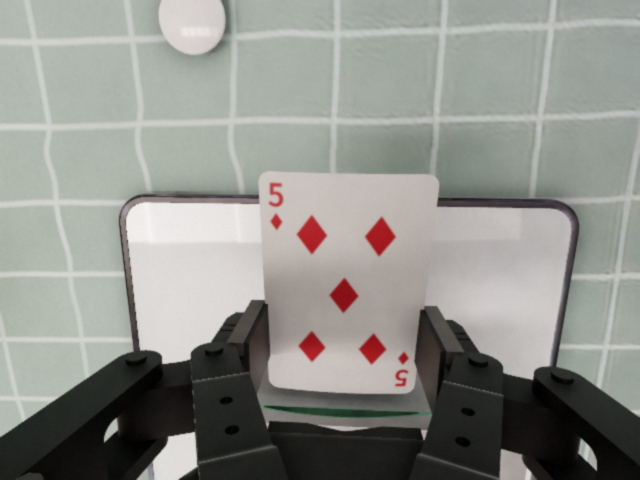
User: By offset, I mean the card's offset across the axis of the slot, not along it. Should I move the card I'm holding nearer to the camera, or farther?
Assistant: I should move it nearer.
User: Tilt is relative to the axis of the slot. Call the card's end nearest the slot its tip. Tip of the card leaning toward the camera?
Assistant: No
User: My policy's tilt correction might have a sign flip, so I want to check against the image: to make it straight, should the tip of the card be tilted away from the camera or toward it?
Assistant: The tip should be tilted toward the camera.
